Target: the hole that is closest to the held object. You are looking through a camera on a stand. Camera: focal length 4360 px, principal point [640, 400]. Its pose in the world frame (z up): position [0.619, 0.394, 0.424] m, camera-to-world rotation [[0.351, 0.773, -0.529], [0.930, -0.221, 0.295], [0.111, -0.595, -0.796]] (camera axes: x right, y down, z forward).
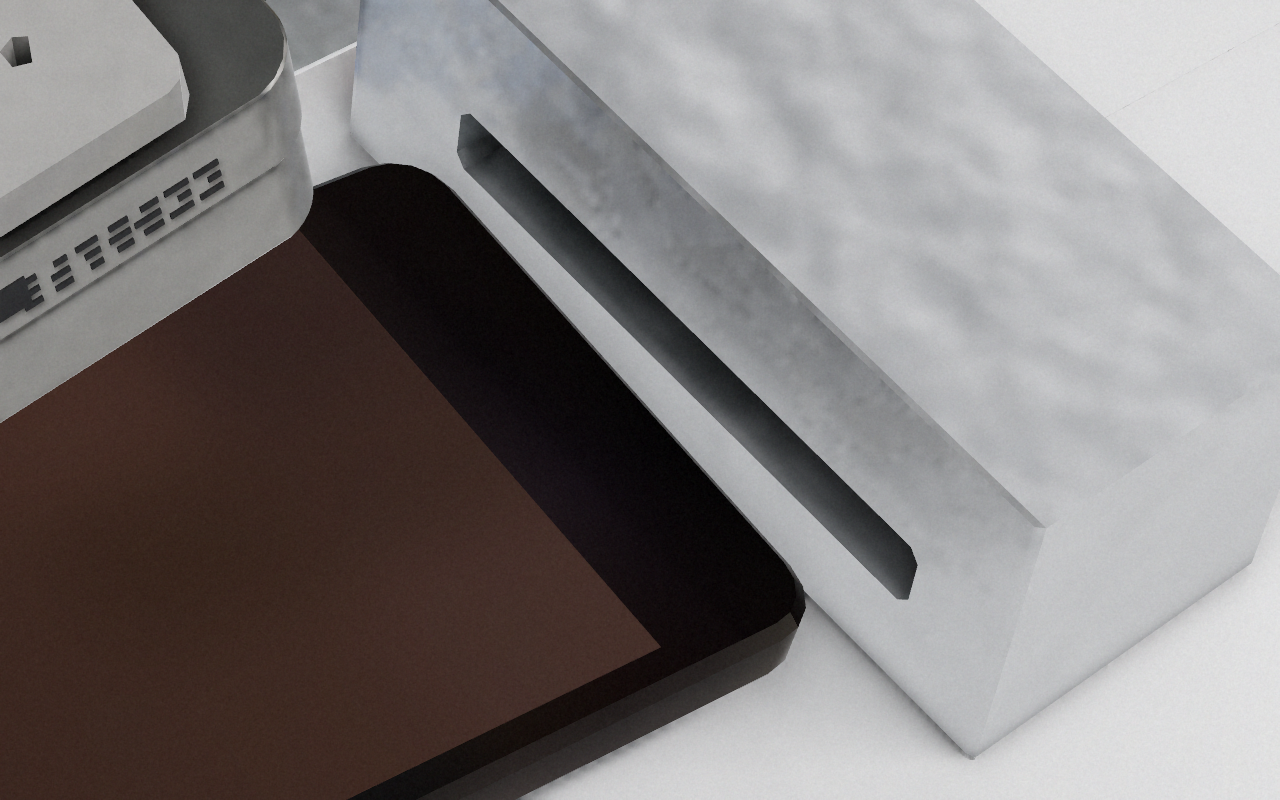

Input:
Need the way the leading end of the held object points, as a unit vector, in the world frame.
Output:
[-0.28, 0.95, -0.15]

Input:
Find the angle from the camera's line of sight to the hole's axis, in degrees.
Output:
62

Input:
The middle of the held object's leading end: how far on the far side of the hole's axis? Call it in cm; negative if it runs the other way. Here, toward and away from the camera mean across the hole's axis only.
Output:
-0.02

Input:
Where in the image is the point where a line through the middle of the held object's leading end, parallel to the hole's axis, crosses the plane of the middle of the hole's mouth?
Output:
[678, 348]

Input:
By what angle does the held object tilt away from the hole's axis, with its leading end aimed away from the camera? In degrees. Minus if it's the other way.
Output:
+7

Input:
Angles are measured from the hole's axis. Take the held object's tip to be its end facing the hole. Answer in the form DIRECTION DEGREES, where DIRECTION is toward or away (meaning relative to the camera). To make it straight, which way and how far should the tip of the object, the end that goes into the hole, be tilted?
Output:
toward 7

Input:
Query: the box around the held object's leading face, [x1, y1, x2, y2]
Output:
[420, 157, 817, 633]

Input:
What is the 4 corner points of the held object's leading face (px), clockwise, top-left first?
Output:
[435, 157], [817, 584], [797, 633], [420, 209]

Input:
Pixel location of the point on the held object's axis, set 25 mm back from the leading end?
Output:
[442, 463]

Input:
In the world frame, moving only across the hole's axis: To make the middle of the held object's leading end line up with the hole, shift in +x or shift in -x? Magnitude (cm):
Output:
0.01 cm +x

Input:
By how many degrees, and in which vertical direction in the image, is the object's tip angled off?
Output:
7° down

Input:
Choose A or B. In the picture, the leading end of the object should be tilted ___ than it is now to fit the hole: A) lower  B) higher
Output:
B

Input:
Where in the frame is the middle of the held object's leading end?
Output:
[611, 390]

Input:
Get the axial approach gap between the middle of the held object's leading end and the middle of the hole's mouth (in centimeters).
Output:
1.03

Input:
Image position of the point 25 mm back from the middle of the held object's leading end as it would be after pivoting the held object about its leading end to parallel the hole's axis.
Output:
[445, 492]

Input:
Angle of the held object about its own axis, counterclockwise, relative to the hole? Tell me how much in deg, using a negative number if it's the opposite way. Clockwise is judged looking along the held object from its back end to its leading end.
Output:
0

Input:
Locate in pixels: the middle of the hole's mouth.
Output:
[678, 350]

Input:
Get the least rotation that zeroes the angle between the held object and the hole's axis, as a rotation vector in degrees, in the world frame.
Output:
[8, 3, 3]

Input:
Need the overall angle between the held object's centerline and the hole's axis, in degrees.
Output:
9
